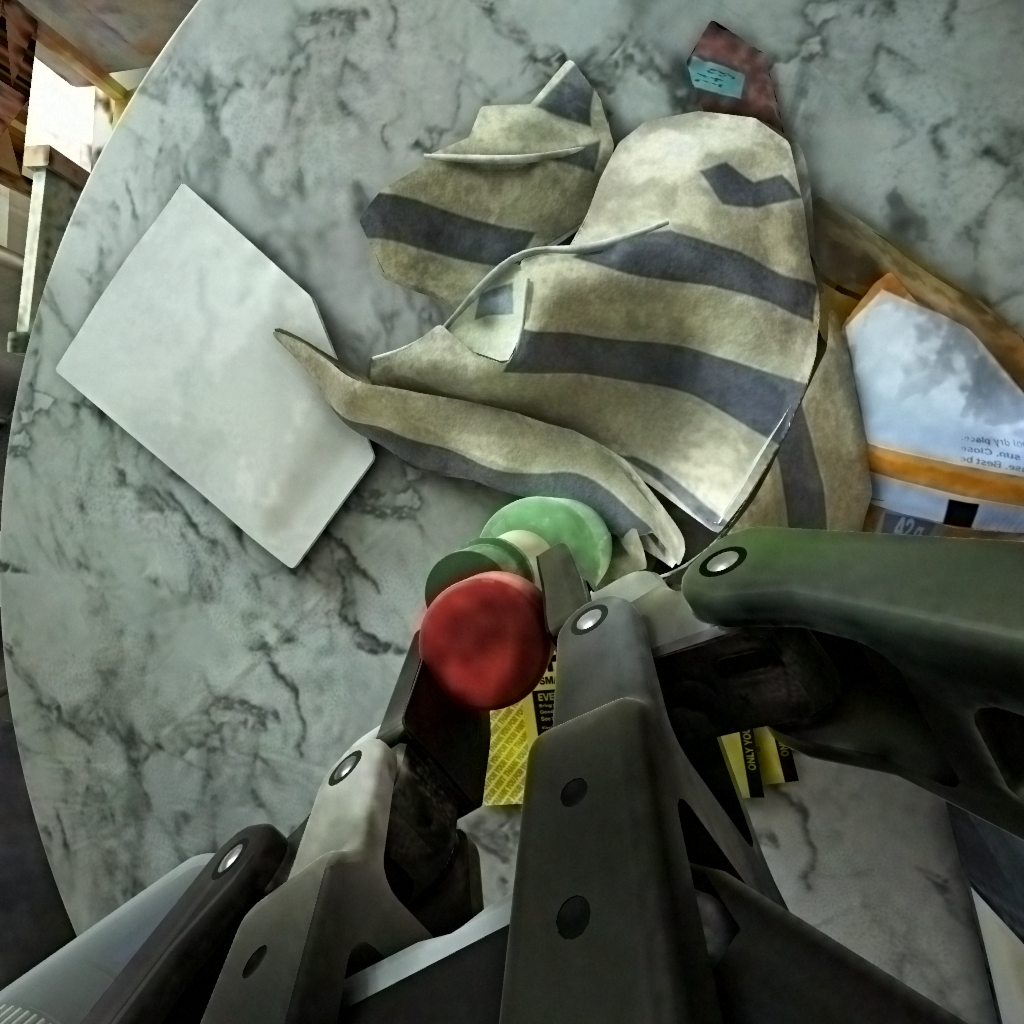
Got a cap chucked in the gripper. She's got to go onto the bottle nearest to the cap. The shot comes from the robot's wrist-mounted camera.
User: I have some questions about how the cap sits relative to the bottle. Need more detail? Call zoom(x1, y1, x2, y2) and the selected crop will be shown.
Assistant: zoom(390, 510, 630, 750)
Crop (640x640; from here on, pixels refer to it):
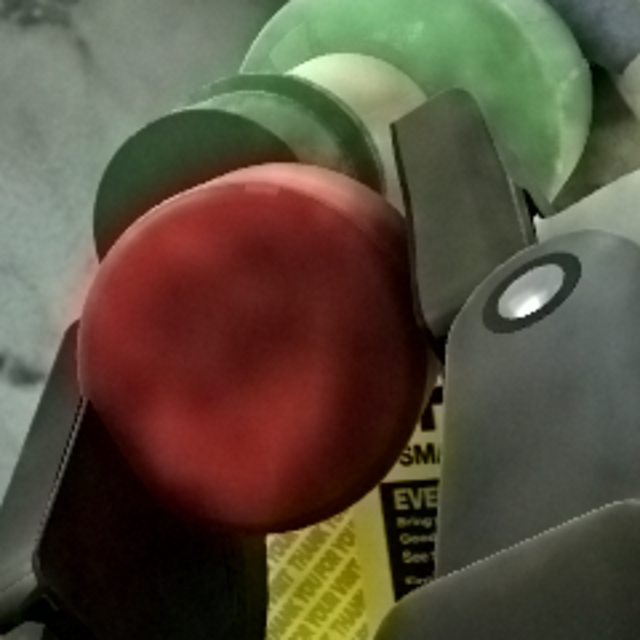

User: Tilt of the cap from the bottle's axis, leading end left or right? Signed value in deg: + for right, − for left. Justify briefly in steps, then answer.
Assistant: Leading end at (285, 321)
10 mm back along its center line: (255, 352)
If it were straight, that would be at (255, 352)
The difference has a component of 0.0 px left
At about 13.17 px/mm, that's 0.0 / 13.17 = 0.0 mm
Its tail end leans asin(0.0 / 10) = 0° that way
Answer: 0

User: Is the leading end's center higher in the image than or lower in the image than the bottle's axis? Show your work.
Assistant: Leading end at (285, 321), bottle at (204, 228)
Gap along the axis ≈ 6.4 mm
Pushed straight on, it lands at (302, 303)
Its miss has a component of 71.2 px down in the image
Scale that way ≈ 11.57 px/mm
Offset = 71.2 / 11.57 = 6.2 mm
Answer: Lower

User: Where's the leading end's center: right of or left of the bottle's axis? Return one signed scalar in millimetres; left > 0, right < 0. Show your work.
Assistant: Leading end at (285, 321), bottle at (204, 228)
Gap along the axis ≈ 6.4 mm
Pushed straight on, it lands at (302, 303)
Its miss has a component of 97.6 px right
Scale that way ≈ 11.25 px/mm
Offset = 97.6 / 11.25 = 8.7 mm
Answer: -8.7

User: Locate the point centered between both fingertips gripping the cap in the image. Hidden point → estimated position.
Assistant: (328, 293)

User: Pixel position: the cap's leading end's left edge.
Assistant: (130, 313)

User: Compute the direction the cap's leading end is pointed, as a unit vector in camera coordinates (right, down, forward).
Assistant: [0.19, 0.00, 0.98]

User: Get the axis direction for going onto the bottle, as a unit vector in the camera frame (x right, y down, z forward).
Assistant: [0.19, 0.00, 0.98]
